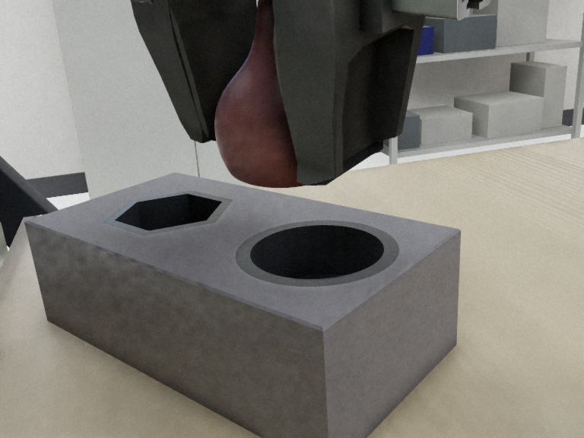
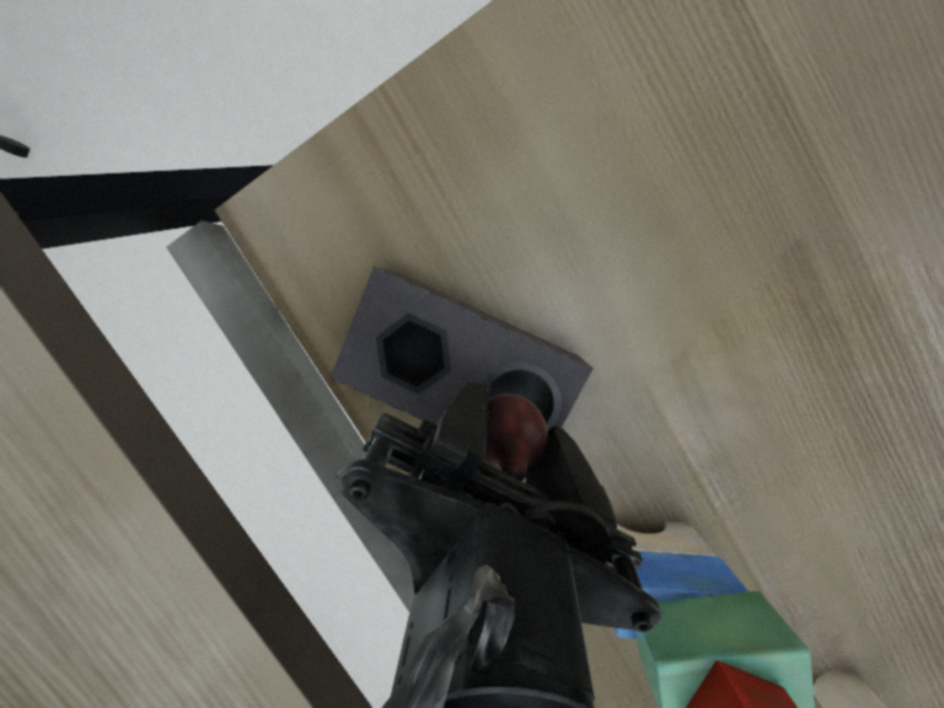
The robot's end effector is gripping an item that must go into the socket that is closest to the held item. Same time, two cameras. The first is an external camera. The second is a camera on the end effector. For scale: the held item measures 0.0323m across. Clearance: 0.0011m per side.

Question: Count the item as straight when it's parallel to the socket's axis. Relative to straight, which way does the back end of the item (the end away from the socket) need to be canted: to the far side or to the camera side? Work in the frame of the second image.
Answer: Camera side
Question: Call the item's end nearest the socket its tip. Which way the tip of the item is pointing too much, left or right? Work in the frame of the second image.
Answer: It points too much to the left.
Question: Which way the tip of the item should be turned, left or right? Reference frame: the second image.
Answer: It should be turned to the right.
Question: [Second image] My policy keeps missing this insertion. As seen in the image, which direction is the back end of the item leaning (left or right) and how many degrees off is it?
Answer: Right, 3 degrees
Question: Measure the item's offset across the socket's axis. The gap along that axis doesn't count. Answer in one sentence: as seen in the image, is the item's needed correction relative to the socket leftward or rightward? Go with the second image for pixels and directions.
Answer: Its needed correction is rightward.
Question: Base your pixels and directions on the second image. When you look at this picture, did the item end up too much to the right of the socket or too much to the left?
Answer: left
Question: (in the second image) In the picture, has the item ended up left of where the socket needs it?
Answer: Yes
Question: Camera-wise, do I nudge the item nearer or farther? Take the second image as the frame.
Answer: nearer
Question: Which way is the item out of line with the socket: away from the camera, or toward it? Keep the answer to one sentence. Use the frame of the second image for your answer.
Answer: It is out of line away from the camera.
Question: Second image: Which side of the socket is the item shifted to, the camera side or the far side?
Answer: The far side, 1.3 mm.
